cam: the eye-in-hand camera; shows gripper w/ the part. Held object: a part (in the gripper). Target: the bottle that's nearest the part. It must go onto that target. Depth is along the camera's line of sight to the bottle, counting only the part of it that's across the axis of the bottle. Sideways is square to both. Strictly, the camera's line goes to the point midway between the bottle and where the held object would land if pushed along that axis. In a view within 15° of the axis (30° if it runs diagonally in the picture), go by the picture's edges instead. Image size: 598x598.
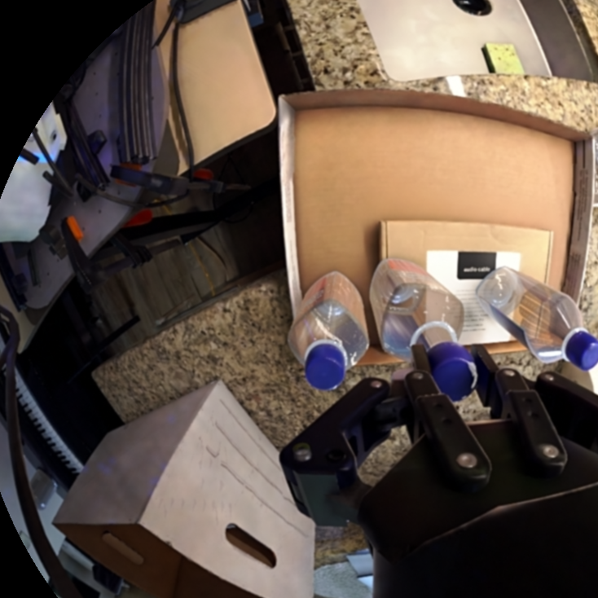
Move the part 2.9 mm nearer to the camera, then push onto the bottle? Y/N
No. That move goes the wrong way. Swing the part's tail end 3° to the right and 8° further from the camera, pivoting on its leading end. Move the part 2.9 mm further from the camera. Then slide it straight on.
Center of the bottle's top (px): [441, 356]
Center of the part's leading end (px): [446, 363]
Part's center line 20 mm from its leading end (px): [453, 380]
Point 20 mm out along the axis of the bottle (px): [451, 373]
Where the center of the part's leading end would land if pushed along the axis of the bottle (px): [440, 353]
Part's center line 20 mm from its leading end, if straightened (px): [457, 382]
